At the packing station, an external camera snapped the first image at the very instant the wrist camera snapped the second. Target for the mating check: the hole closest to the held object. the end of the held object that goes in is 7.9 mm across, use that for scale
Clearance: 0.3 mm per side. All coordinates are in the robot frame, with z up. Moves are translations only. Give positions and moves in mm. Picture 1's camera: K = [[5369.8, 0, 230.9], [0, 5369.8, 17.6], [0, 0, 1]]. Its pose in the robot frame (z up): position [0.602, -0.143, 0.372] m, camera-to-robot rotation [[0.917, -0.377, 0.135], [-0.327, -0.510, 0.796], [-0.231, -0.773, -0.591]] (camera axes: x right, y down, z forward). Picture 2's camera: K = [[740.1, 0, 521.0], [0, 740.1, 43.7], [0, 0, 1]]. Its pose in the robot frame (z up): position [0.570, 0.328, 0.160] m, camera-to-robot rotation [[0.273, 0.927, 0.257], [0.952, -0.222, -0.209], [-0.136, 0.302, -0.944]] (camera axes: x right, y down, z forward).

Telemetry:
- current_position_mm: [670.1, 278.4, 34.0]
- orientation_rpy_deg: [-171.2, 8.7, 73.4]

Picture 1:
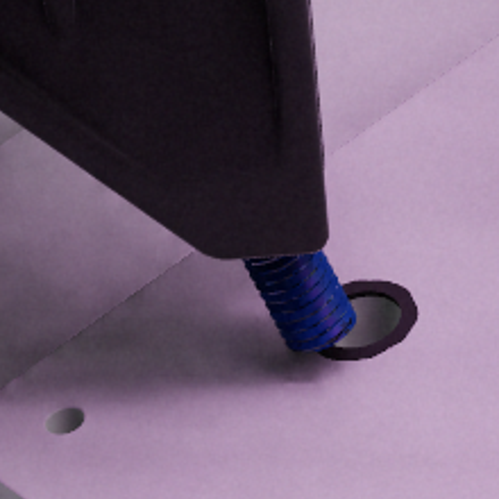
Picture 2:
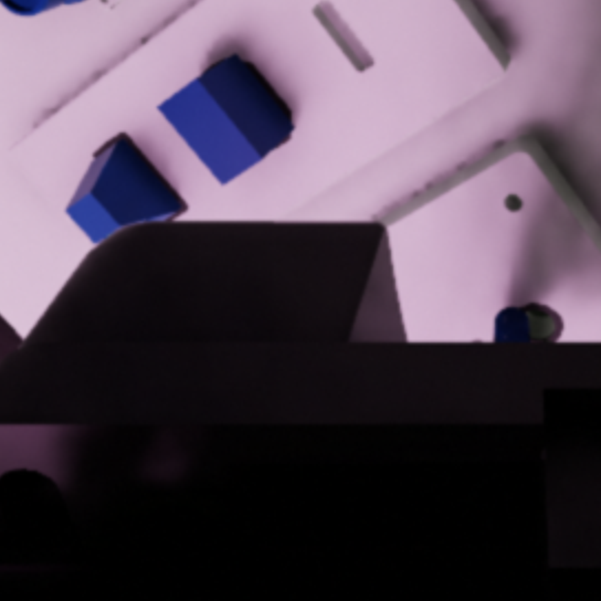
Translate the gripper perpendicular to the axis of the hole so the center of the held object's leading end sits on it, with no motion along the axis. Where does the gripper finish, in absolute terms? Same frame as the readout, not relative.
[675.0, 282.5, 34.0]
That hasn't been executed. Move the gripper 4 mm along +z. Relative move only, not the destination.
[0.0, 0.0, 4.0]
